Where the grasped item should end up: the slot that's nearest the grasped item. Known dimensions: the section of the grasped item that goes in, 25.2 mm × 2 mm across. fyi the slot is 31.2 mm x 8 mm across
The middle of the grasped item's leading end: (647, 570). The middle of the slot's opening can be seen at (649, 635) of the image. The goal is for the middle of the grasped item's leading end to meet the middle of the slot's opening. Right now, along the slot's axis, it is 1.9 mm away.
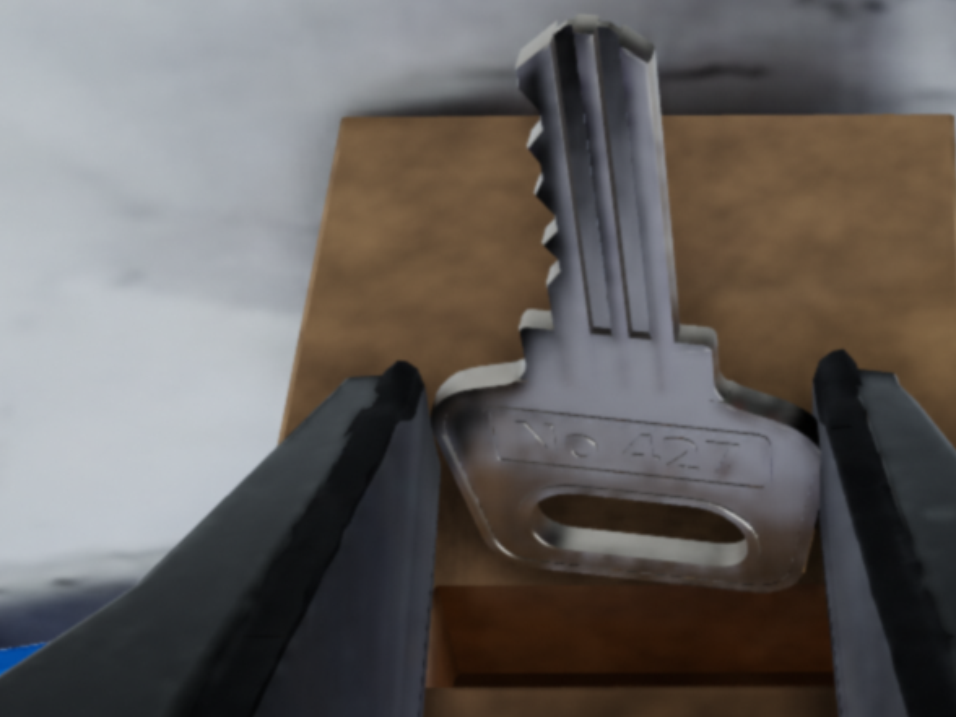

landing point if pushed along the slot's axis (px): (649, 585)

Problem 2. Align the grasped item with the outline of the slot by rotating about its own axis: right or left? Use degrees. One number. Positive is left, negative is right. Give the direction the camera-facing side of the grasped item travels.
-8

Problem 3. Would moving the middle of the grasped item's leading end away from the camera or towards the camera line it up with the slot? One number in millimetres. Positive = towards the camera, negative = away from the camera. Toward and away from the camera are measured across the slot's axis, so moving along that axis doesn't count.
+4.0

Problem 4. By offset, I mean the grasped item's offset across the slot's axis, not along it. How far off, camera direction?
4.0 mm too far from the camera.

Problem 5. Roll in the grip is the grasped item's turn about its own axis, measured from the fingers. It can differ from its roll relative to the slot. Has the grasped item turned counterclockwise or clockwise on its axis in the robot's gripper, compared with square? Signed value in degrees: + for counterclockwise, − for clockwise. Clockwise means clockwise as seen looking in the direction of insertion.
-11

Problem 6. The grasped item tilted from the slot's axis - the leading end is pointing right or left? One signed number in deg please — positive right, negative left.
0

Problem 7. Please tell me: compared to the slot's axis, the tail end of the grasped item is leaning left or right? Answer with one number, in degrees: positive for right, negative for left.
0
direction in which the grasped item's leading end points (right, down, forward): [0.00, 0.67, 0.75]

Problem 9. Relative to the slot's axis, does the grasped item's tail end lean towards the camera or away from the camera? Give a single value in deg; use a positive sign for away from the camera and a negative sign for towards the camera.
+1

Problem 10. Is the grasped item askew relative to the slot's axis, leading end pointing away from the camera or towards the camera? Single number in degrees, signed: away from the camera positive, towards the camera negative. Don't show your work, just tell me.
-1
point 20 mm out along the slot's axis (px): (626, 469)
